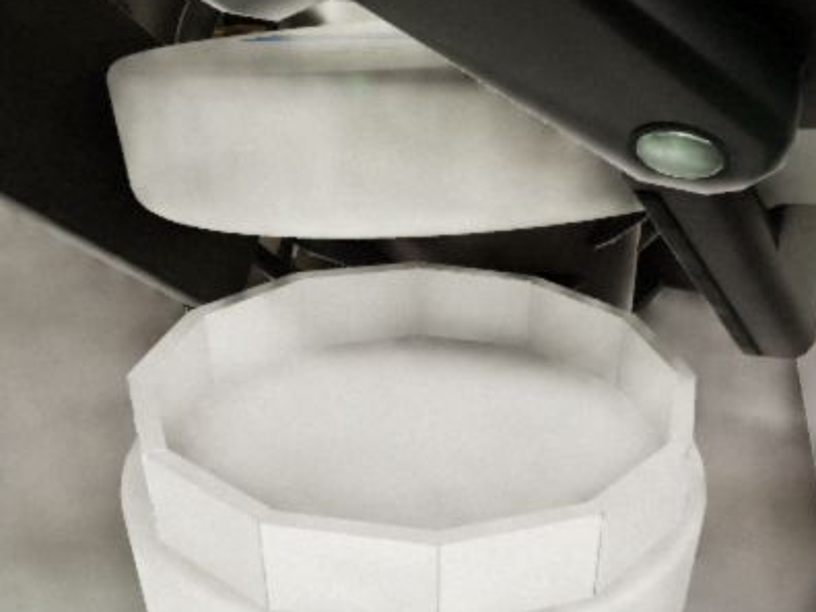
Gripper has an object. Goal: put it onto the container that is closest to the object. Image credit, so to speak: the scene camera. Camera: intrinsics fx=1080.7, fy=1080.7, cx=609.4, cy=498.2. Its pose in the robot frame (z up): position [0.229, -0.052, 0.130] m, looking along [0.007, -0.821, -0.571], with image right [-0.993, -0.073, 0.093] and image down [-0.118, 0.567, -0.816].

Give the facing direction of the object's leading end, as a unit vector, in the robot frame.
[-0.15, 0.13, -0.98]

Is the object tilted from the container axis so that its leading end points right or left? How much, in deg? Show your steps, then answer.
Leading end at (469, 164)
10 mm back along its center line: (458, 58)
If it were straight, that would be at (471, 61)
The difference has a component of 13.2 px left
At about 10.46 px/mm, that's 13.2 / 10.46 = 1.3 mm
Its top leans asin(1.3 / 10) = 7° that way, so its leading end points right
Final answer: 7 deg right

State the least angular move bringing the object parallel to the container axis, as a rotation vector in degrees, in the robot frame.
[-7, -9, 0]

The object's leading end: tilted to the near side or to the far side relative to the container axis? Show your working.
If it were straight, the object would be seen about 72° from end-on
It's seen about 81° from end-on
Its top leans 81 - 72 = 9° to the far side, so its leading end points to the near side
Final answer: near side

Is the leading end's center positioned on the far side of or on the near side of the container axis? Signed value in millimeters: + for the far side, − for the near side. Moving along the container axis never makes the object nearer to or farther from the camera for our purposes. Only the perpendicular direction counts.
10.2

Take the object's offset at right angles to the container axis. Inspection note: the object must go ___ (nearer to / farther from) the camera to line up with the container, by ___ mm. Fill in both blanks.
Nearer to, 10.2 mm

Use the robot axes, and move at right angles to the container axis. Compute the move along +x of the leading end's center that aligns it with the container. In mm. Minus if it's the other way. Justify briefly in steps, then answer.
Move right ≈ -4.4 mm, along [-0.98, -0.19, 0.00]
Move to the far side ≈ -10.2 mm, along [0.19, -0.98, 0.00]
x: -4.4 × -0.98 + -10.2 × 0.19 = 2.4 mm
Final answer: 2.4

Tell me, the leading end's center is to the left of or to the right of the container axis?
right

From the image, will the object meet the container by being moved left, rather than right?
Yes
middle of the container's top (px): (424, 373)
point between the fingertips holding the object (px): (509, 264)
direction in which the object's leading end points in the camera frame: [0.05, 0.89, 0.46]
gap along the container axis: 18.6 mm
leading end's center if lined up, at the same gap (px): (423, 198)
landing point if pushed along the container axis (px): (466, 330)
